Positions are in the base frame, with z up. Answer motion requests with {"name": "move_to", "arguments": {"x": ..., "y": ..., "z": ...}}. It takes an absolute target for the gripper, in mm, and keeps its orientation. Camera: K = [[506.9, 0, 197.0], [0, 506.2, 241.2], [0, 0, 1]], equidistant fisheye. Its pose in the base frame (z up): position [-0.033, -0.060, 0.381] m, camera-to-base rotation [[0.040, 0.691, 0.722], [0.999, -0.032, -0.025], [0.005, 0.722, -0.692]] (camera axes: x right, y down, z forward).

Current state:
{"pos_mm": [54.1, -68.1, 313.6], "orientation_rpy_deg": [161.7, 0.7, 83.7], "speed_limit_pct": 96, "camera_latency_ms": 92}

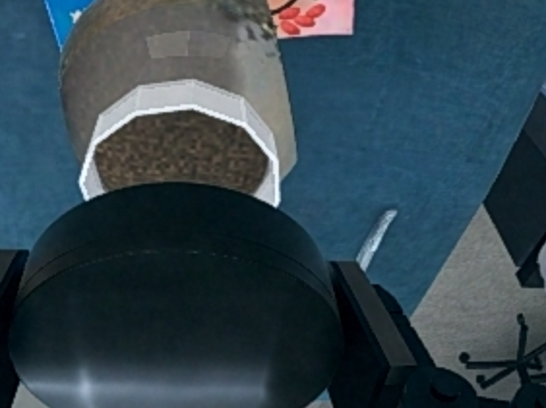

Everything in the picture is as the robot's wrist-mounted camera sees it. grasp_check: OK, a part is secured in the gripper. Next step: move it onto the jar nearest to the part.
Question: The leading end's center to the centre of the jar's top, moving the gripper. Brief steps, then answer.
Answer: Now at [54.1, -68.1, 313.6]
Move by [7.9, -0.5, -46.1]
x: 54.1 + 7.9 = 62.0
y: -68.1 - 0.5 = -68.6
z: 313.6 - 46.1 = 267.5
Answer: {"name": "move_to", "arguments": {"x": 62.0, "y": -68.6, "z": 267.5}}

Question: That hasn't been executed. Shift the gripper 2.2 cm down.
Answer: {"name": "move_to", "arguments": {"x": 54.1, "y": -68.1, "z": 291.6}}
